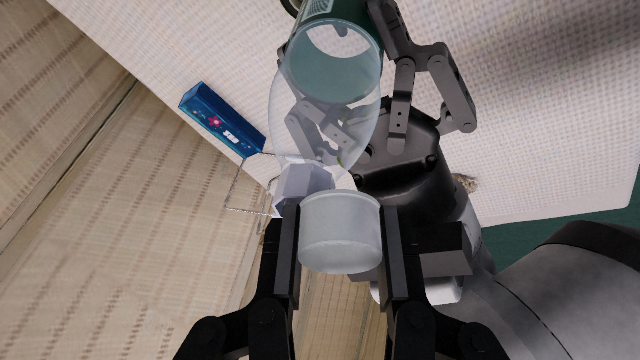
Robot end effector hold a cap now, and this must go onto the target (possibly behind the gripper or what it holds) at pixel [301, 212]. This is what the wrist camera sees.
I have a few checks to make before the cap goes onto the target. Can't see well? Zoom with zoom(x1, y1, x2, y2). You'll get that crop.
zoom(270, 130, 490, 350)
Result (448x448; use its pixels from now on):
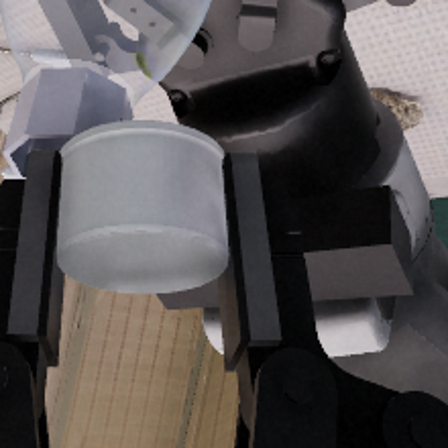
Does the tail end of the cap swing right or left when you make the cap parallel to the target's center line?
Left
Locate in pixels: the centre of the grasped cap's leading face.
x=141, y=164
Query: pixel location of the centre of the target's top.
x=63, y=167
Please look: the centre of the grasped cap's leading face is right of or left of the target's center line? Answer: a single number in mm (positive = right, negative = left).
+16.1
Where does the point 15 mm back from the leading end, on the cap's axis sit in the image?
x=141, y=233
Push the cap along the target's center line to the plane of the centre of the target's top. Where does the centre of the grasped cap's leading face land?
x=142, y=153
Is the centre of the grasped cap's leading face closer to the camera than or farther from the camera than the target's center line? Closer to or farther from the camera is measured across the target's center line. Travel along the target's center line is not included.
Closer
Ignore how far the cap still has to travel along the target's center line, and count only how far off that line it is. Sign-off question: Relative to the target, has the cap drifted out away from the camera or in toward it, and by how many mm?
In toward the camera, 11.7 mm
